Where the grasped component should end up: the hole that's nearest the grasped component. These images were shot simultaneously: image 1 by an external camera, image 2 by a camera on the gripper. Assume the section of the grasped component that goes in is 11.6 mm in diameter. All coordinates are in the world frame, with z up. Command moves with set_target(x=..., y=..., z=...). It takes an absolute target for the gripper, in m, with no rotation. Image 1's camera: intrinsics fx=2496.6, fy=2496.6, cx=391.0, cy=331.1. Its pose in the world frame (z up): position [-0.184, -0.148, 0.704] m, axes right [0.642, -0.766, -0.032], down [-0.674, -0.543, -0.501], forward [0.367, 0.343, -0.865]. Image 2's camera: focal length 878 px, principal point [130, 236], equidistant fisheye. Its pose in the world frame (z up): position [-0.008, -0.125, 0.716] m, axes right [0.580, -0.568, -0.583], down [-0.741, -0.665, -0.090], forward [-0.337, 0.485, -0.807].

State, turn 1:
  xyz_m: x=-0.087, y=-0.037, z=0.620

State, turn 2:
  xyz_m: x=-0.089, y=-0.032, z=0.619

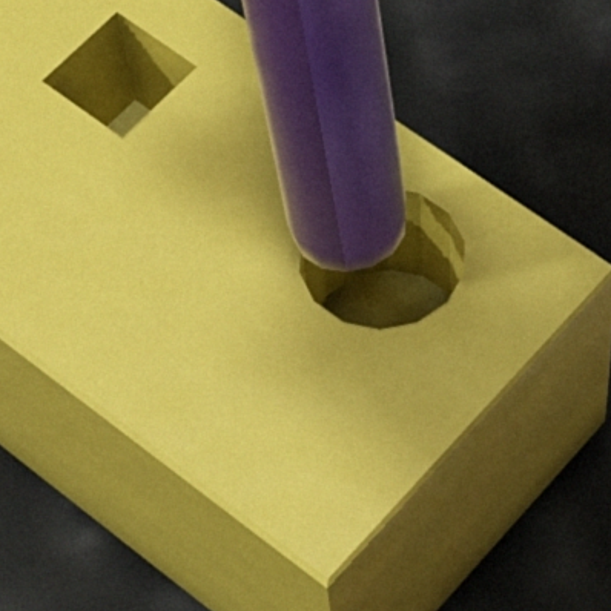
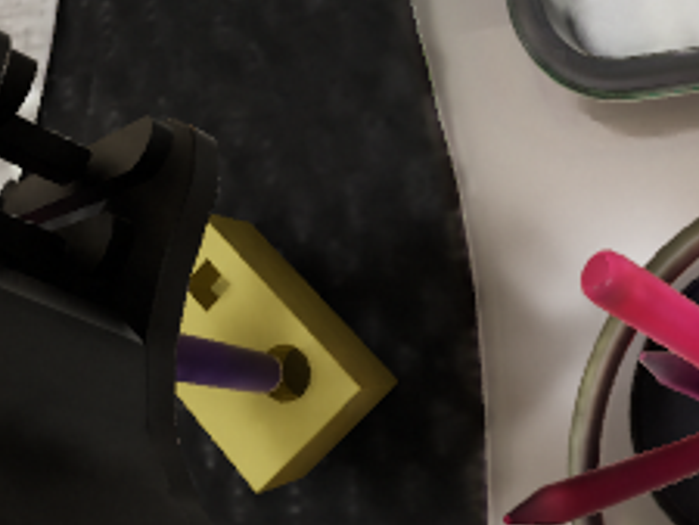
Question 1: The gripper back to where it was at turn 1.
set_target(x=-0.087, y=-0.037, z=0.620)

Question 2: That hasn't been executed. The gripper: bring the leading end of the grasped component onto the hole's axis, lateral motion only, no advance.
set_target(x=-0.087, y=-0.034, z=0.619)
